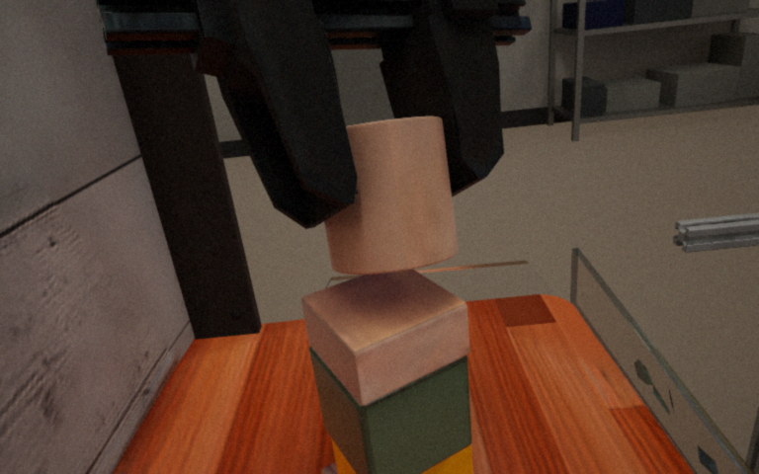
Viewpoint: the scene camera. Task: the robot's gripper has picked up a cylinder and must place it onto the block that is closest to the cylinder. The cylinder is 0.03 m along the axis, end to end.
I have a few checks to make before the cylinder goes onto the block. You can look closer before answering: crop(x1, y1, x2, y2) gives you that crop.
crop(300, 80, 690, 470)
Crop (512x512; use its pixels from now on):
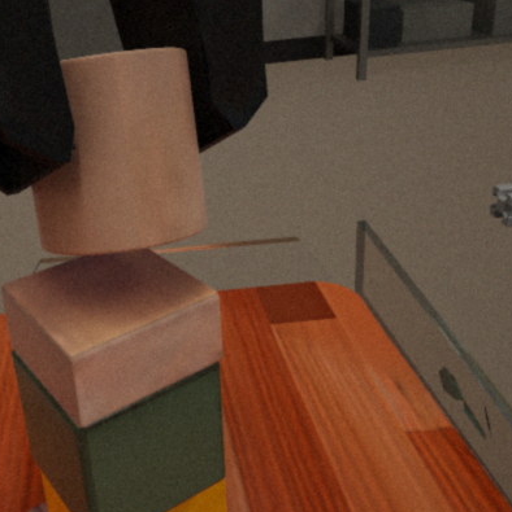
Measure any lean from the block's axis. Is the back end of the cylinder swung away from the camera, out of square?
Yes
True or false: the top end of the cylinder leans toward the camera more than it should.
False
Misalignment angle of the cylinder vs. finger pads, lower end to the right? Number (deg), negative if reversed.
-0.1
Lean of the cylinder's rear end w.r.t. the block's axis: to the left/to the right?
Left
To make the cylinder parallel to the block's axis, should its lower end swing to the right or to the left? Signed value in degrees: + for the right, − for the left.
-1.7
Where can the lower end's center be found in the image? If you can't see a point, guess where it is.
(124, 236)
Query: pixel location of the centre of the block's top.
(105, 287)
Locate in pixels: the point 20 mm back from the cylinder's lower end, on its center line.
(108, 121)
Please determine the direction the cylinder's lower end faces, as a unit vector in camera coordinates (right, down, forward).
[0.14, 0.98, 0.13]
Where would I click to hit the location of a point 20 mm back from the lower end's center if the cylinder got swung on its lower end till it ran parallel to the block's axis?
(112, 125)
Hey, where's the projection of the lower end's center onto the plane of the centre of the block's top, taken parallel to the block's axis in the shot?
(129, 285)
